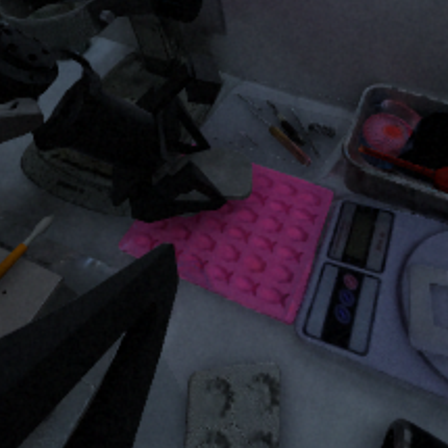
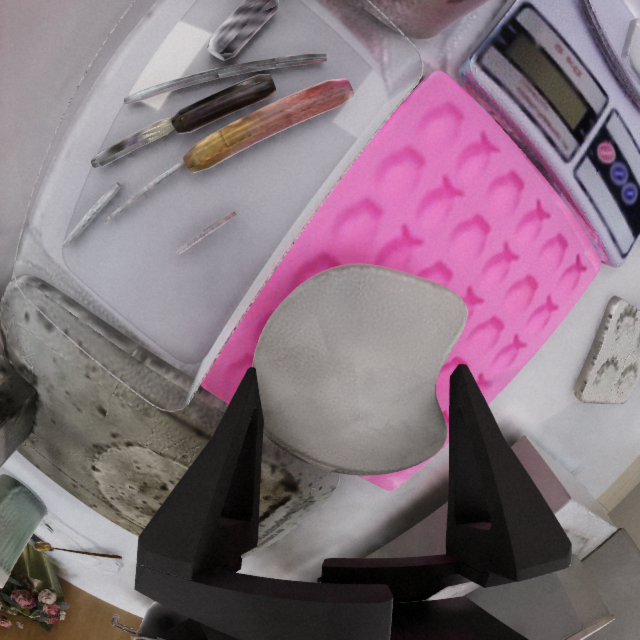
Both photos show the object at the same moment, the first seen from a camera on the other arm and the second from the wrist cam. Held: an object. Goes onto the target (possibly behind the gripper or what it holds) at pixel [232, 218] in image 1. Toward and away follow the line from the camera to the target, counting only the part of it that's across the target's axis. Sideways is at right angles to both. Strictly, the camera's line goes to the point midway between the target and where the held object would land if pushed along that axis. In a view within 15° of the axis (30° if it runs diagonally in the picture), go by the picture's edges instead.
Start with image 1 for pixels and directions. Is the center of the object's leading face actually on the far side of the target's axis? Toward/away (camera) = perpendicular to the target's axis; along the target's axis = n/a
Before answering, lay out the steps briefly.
Image 1: leading end at (210, 182), target at (232, 218)
Image 2: leading end at (364, 381), target at (426, 320)
Let g be the gap along the axis, d the offset away from image 1's camera, and s the offset to the right in image 1
s ≈ -12.6 mm
In image 1 it looks 42.7 mm out along the axis: 0.44 g + 0.9 d + 0.03 s = 42.7
In image 2 it looks 1.6 mm out along the axis: 0.5 g - 0.59 d - 0.64 s = 1.6
Solving: g = 27.6 mm, d = 34.4 mm
So: yes
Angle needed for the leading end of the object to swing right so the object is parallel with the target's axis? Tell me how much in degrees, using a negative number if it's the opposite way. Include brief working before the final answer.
Leading end at (210, 182)
10 mm back along its center line: (208, 176)
If it were straight, that would be at (208, 177)
The difference has a component of 0.1 px left
At about 0.97 px/mm, that's 0.1 / 0.97 = 0.1 mm
Its rear end leans asin(0.1 / 10) = 1° that way, so its leading end points right
So: -1
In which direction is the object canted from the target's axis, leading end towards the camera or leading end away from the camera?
towards
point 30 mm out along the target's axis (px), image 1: (228, 205)
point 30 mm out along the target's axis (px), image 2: (451, 348)
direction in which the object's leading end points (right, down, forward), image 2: [0.10, -0.39, 0.92]
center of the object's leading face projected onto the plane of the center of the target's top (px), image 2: (354, 350)
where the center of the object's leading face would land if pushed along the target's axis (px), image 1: (213, 194)
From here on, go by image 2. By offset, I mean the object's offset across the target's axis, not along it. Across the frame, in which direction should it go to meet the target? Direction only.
right
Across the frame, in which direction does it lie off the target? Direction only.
left
